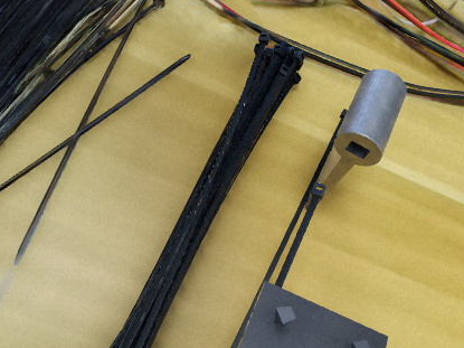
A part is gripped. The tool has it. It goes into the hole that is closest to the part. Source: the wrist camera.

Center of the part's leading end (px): [321, 185]
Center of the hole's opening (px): [357, 150]
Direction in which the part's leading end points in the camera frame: [0.37, -0.87, 0.32]
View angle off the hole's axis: 54°
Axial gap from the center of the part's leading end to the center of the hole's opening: 21 mm
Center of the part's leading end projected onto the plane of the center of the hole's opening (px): [338, 145]
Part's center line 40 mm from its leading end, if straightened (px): [281, 273]

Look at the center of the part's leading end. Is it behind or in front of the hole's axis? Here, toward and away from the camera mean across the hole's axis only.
Behind

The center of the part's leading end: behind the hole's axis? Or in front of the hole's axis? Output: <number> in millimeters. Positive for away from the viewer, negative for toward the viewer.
3

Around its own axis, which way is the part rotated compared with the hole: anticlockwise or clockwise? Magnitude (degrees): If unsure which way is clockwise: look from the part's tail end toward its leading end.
Hard to tell from this view: probably between 7° clockwise and 28° anticlockwise. I'd look again from closer, or from another side.

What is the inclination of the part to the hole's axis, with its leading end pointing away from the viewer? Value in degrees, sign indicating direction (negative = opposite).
-8
